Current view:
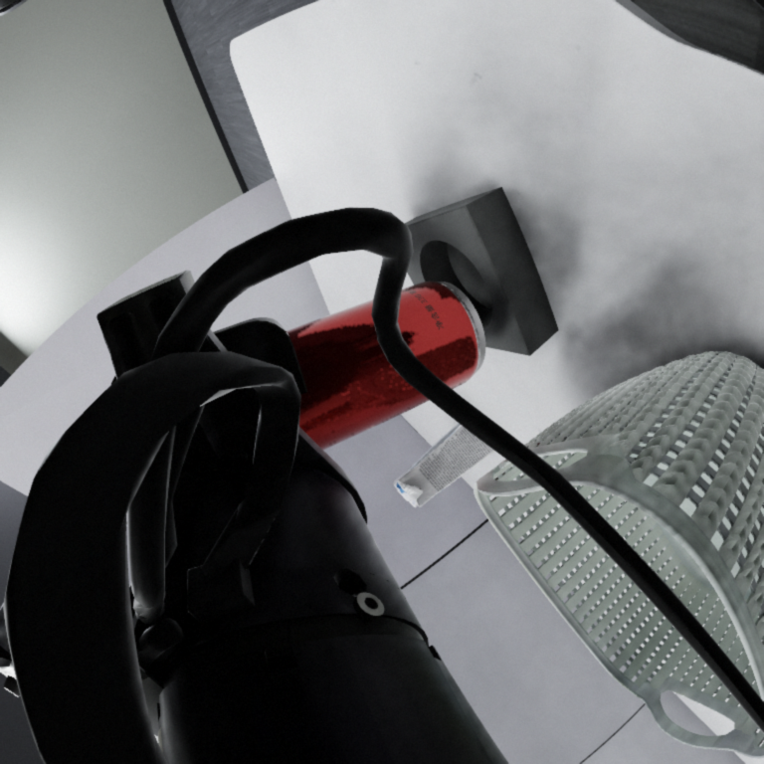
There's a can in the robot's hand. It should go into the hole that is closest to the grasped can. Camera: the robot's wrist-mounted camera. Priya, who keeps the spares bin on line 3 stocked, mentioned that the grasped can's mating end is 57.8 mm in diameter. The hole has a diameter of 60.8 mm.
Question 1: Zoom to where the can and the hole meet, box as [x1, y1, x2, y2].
[260, 100, 630, 470]
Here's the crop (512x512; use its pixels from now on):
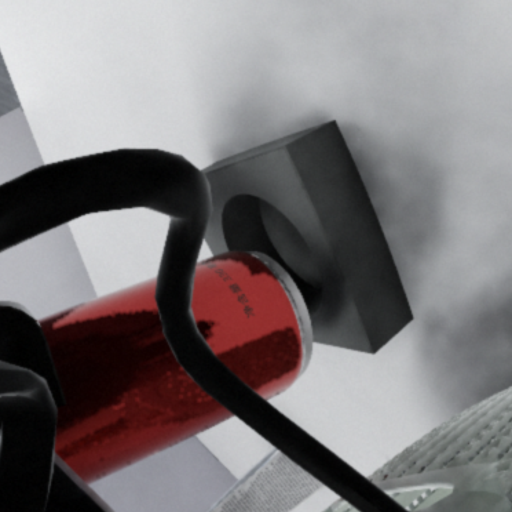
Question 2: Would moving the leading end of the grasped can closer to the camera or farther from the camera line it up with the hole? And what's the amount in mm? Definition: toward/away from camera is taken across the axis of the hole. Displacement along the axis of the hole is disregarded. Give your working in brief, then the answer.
Leading end at (269, 315), hole at (268, 258)
Gap along the axis ≈ 21.1 mm
Pushed straight in, it lands at (306, 288)
Its miss has a component of 13.5 px closer to the camera
Scale that way ≈ 1.21 px/mm
Offset = 13.5 / 1.21 = 11.2 mm
Final answer: 11.2 mm farther
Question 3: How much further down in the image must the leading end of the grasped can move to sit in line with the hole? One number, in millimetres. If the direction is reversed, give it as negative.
-19.2
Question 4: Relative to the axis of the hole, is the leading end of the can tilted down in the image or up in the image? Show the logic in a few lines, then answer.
Leading end at (269, 315)
50 mm back along its center line: (157, 362)
If it were straight, that would be at (168, 389)
The difference has a component of 29.3 px up in the image
At about 2.8 px/mm, that's 29.3 / 2.8 = 10.5 mm
Its back end leans asin(10.5 / 50) = 12° that way, so its leading end points down in the image
Final answer: Down
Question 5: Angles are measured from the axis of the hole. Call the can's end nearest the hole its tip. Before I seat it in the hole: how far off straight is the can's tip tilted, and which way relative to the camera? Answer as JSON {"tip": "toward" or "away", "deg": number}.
{"tip": "away", "deg": 5}
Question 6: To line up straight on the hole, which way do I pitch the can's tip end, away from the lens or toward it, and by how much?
Toward the lens, 5°
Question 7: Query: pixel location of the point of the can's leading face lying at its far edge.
(242, 330)
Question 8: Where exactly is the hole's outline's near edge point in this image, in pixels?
(299, 233)
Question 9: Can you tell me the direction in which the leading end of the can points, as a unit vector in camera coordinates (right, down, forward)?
[0.87, -0.38, 0.31]
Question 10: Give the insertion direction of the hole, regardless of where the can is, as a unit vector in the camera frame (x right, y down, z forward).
[0.79, -0.58, 0.22]
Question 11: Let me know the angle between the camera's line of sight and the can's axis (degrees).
59
